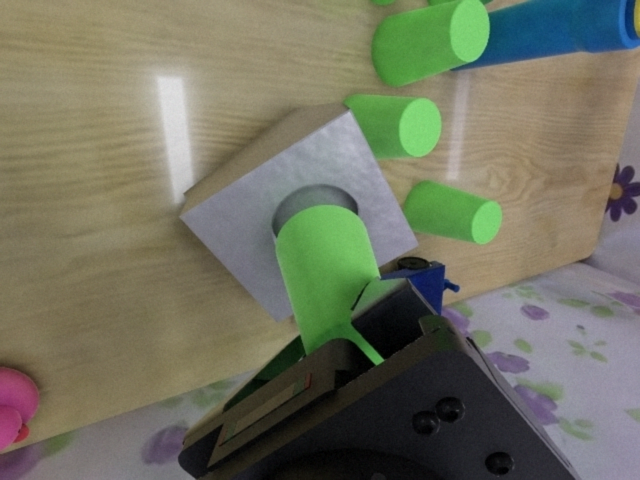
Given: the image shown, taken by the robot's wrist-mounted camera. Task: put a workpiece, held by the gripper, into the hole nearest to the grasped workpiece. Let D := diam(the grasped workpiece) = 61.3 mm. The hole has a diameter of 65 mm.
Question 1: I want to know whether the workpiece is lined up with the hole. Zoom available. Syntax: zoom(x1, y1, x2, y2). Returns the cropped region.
zoom(200, 90, 470, 360)
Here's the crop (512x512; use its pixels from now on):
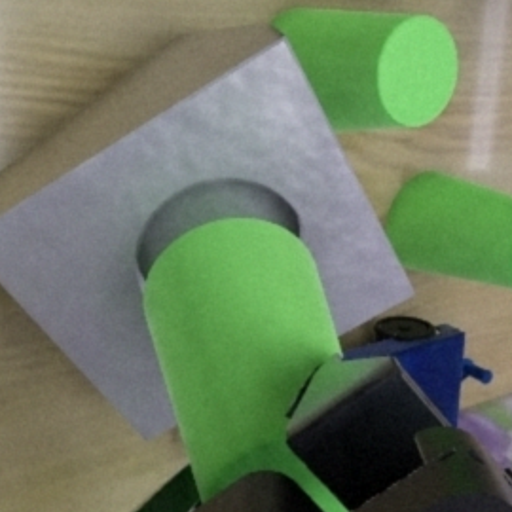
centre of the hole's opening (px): (223, 260)
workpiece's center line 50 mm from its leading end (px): (262, 396)
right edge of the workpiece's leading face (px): (316, 271)
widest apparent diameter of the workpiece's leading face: 177 px
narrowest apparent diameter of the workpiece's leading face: 142 px
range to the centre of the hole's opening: 24.4 cm
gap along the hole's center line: 21 mm
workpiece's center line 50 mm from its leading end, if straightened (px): (256, 385)
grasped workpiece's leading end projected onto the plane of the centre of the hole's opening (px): (224, 267)

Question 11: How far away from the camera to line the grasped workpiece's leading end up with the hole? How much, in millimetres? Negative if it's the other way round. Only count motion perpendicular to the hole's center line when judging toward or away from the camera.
-3

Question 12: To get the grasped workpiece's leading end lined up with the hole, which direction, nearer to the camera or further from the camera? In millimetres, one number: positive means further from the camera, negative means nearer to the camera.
-3

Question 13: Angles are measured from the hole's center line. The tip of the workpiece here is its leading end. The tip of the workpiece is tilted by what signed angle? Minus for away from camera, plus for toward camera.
+5°

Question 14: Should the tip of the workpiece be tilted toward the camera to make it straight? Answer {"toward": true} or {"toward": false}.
{"toward": false}
